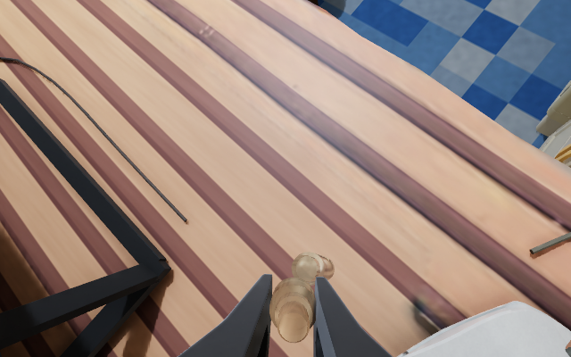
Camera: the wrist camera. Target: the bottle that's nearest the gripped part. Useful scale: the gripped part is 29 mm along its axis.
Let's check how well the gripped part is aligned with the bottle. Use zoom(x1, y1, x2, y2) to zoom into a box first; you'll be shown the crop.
zoom(210, 220, 340, 350)
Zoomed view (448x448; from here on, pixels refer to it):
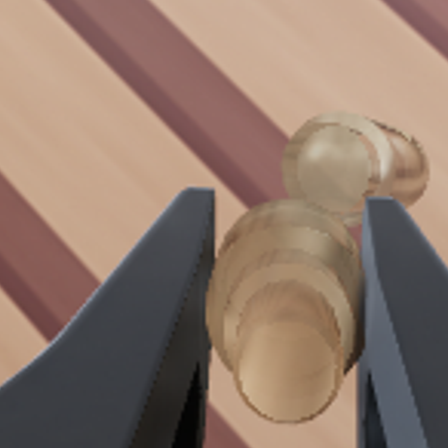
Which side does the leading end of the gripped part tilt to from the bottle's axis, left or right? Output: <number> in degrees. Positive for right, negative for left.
-11
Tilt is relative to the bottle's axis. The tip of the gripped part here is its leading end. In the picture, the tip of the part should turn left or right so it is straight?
right
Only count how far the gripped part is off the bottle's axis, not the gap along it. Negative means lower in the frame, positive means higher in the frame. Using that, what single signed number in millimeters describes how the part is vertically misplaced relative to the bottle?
-9.7 mm
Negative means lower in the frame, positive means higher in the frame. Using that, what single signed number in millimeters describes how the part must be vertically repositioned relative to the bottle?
+9.7 mm
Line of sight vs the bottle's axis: 9°
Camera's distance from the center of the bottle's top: 14.3 cm
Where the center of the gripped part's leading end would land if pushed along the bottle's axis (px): [328, 257]
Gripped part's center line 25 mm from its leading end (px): [287, 353]
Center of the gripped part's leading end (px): [288, 274]
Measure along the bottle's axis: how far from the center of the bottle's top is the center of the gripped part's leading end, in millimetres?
Can't tell exactly when looking along the axis: roughly 19 to 34 mm. A side view would settle it.
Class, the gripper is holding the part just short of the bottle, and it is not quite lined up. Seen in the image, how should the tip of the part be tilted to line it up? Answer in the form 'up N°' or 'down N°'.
down 8°
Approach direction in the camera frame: [0.21, 0.25, 0.95]
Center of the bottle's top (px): [325, 168]
